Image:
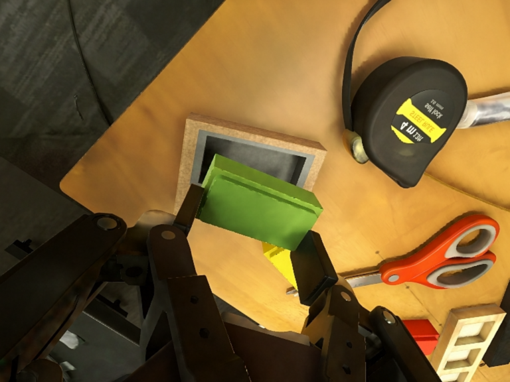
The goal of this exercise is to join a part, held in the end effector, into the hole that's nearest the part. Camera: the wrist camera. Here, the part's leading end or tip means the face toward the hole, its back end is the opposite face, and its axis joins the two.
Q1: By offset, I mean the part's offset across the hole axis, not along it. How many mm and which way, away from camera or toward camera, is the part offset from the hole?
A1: 7 mm away from the camera.

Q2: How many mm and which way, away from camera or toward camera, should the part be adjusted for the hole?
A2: 7 mm toward the camera.

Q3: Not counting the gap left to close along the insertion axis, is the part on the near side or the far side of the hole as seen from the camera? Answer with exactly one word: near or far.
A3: far

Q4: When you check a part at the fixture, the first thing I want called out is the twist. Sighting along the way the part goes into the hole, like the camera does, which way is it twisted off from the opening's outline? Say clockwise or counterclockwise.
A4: clockwise

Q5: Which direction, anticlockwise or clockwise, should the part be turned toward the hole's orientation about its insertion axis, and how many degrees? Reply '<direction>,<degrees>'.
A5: anticlockwise,11
